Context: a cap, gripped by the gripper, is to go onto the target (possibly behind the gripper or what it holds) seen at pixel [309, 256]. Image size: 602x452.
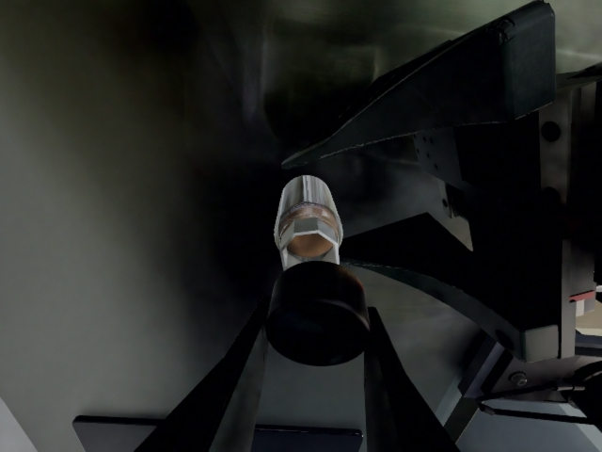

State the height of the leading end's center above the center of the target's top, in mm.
27.9 mm
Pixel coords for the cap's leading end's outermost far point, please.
(320, 325)
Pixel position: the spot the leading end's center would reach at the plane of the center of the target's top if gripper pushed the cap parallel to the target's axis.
(314, 258)
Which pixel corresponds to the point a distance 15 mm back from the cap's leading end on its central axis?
(317, 327)
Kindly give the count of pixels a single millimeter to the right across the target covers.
2.0
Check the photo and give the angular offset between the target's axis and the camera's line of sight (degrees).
32°
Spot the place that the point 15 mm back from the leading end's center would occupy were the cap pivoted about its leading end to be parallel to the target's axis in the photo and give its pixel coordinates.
(321, 324)
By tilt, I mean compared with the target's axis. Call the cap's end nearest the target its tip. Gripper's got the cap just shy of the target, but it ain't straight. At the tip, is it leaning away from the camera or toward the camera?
Toward
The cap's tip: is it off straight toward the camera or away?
Toward, by 6°.
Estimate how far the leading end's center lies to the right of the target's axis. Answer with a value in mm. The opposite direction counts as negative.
2.4
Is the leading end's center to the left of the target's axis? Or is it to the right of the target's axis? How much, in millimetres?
right, 2.4 mm
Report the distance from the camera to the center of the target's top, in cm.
12.7 cm
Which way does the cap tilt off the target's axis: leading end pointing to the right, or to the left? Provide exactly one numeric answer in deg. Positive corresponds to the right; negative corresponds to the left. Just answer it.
5
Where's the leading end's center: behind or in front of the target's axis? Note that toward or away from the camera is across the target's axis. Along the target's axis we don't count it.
behind
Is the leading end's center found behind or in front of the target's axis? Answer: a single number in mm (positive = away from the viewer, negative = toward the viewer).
1.2
